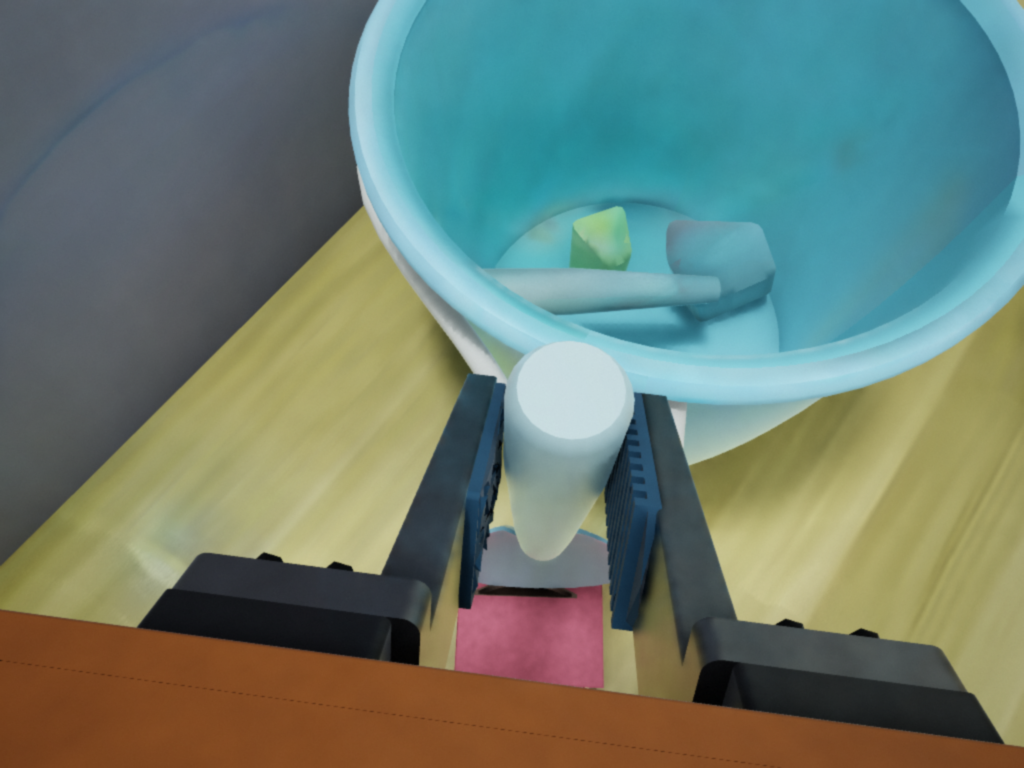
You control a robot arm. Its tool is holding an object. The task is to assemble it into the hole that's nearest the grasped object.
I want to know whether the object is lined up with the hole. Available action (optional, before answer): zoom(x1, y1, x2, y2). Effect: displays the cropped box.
zoom(480, 460, 640, 620)
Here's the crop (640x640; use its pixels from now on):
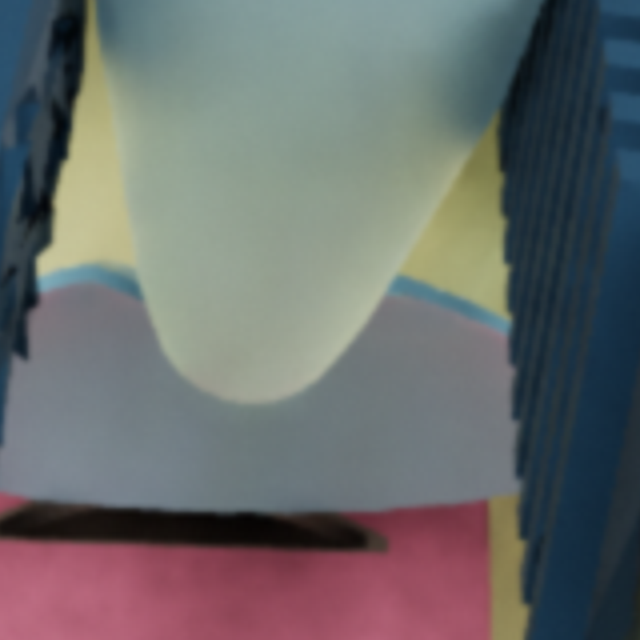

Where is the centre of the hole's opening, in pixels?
[180, 512]

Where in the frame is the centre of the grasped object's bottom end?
[201, 505]

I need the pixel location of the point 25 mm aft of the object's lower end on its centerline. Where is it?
[209, 454]

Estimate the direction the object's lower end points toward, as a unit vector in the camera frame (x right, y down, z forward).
[-0.01, 0.45, 0.90]

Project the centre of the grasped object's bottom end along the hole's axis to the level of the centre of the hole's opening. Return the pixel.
[200, 515]

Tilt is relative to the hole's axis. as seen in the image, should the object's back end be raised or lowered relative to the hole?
it should be lowered.

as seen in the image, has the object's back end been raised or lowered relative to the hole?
it's been raised.

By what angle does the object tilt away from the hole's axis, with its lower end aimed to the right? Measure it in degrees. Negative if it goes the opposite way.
-1

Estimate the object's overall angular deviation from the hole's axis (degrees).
5
